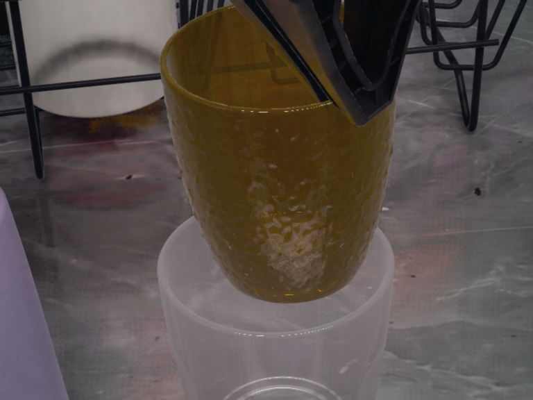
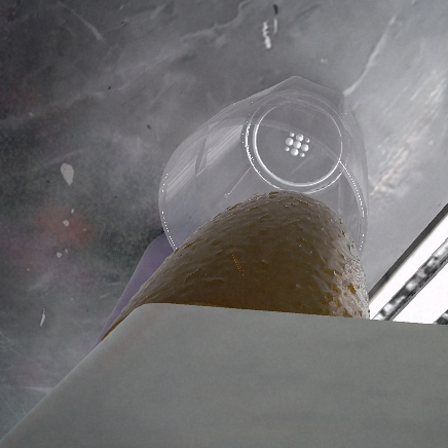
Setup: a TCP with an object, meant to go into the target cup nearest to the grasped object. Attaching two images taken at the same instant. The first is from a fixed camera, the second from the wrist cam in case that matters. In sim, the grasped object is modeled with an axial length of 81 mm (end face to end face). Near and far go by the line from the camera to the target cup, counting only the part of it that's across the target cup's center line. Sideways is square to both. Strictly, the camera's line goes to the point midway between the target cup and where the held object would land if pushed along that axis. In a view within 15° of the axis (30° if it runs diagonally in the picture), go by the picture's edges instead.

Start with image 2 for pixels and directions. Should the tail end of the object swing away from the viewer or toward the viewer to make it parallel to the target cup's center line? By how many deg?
toward, 2 deg
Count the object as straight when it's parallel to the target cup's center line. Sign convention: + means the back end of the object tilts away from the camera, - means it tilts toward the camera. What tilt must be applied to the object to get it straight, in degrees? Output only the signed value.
-2
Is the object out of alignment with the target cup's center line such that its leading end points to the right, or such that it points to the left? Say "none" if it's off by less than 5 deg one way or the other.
none
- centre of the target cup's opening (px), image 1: [275, 259]
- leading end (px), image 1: [291, 259]
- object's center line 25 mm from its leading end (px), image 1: [287, 199]
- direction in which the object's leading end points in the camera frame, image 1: [0.06, 0.82, 0.57]
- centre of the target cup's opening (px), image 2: [259, 221]
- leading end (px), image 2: [289, 246]
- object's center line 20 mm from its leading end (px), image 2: [277, 277]
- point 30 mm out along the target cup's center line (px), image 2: [238, 263]
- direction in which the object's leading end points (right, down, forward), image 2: [0.21, -0.54, 0.81]
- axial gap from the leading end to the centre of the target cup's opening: 0.93 cm
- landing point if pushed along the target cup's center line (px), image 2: [293, 233]
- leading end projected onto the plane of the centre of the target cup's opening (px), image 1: [292, 281]
